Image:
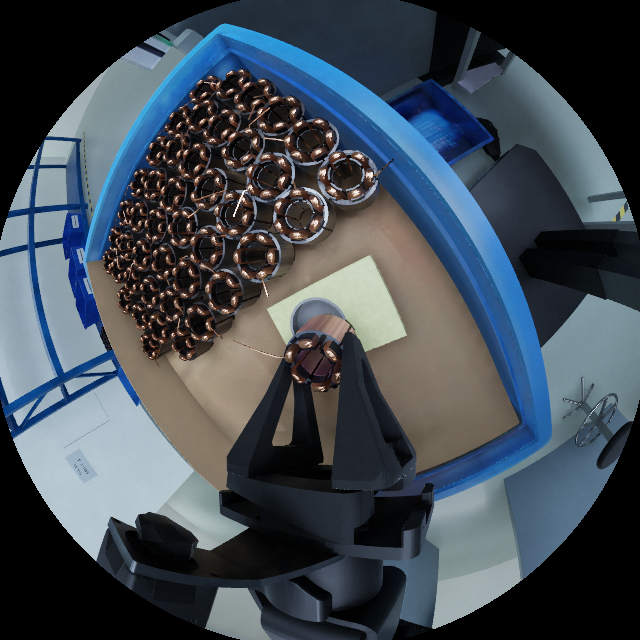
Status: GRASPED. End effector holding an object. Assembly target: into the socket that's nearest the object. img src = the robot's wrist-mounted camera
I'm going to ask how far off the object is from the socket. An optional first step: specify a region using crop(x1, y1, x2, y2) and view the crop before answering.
crop(240, 220, 420, 400)
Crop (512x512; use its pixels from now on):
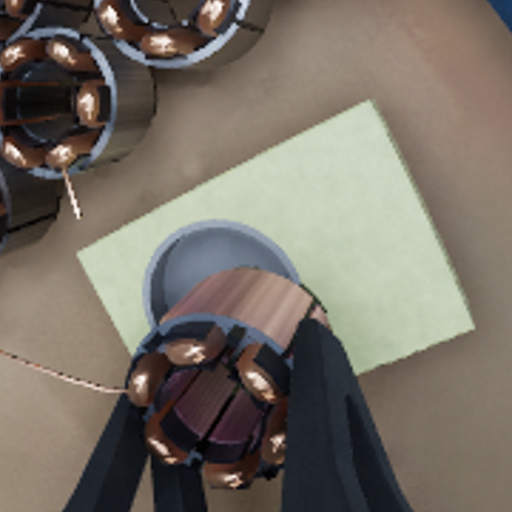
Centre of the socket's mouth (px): [221, 303]
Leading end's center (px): [259, 337]
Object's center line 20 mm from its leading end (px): [231, 381]
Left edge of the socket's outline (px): [149, 296]
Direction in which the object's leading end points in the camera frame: [0.33, -0.37, 0.87]
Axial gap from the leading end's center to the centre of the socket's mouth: 15 mm
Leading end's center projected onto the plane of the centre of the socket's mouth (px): [273, 316]
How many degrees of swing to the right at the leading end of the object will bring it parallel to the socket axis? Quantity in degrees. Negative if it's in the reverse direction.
-3
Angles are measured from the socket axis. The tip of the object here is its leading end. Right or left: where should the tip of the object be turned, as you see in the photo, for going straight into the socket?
left
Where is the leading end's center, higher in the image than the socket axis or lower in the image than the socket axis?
Lower
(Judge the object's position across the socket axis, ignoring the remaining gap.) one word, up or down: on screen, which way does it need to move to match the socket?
up
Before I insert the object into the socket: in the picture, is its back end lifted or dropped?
Dropped
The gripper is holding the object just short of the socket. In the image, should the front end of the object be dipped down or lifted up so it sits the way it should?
down
